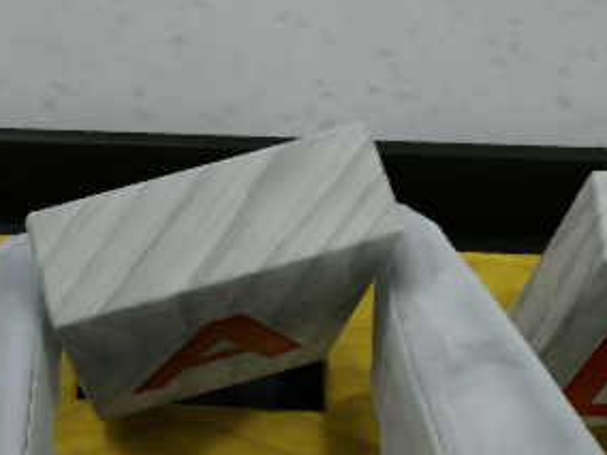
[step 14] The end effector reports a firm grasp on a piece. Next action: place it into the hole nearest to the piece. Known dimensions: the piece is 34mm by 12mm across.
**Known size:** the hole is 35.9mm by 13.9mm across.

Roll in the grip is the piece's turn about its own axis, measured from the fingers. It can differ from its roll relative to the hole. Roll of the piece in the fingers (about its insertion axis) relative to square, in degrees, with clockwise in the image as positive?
-15.2°
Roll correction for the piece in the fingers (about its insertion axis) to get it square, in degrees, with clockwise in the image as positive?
15.2°
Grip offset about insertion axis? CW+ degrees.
-15.2°
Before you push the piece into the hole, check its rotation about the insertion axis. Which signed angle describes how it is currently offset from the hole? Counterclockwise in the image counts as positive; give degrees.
+18.8°
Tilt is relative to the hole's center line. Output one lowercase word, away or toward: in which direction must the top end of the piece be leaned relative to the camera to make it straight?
away
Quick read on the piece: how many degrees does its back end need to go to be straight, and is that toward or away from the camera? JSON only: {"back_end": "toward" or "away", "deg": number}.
{"back_end": "away", "deg": 12.1}
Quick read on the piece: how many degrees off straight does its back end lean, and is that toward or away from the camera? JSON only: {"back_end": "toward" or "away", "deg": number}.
{"back_end": "toward", "deg": 12.1}
